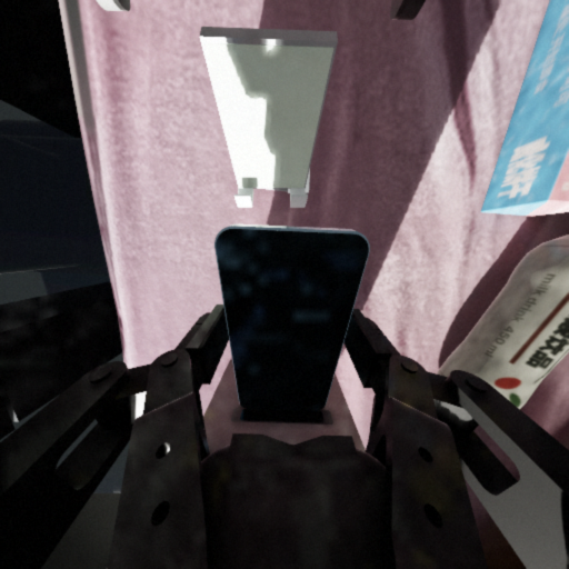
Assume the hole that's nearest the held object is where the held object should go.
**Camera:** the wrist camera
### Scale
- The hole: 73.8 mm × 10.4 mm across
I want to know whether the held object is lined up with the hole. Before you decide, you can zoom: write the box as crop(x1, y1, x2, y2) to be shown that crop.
crop(110, 210, 420, 520)
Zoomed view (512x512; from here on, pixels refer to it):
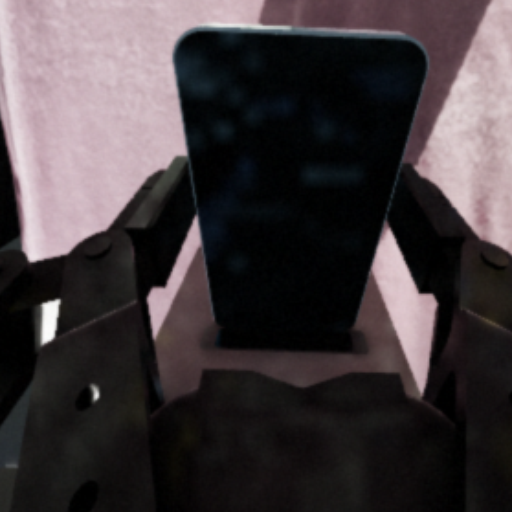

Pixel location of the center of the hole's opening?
x=284, y=339

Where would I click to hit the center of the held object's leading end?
x=284, y=323

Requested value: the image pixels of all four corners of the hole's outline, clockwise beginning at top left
x=218, y=328, x=350, y=332, x=354, y=351, x=213, y=347

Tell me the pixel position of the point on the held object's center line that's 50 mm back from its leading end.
x=288, y=260

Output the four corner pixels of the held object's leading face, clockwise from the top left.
x=227, y=313, x=342, y=316, x=344, y=333, x=224, y=330

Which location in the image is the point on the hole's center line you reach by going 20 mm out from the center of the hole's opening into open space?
x=285, y=310

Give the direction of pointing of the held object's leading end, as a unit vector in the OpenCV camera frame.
[-0.04, 0.89, 0.46]

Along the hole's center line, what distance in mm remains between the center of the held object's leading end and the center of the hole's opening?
14 mm

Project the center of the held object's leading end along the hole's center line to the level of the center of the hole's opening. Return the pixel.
x=283, y=343

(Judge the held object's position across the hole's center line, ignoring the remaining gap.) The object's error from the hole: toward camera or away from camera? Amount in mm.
Toward camera, 2 mm.

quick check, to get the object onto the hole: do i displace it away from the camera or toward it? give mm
away from the camera, 2 mm

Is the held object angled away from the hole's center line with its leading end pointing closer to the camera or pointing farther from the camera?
farther

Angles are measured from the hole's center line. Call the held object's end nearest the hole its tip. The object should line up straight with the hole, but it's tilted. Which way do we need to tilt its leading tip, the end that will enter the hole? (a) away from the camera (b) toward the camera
b

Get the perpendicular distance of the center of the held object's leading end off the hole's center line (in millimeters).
2 mm

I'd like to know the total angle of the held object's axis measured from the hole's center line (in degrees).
14 deg
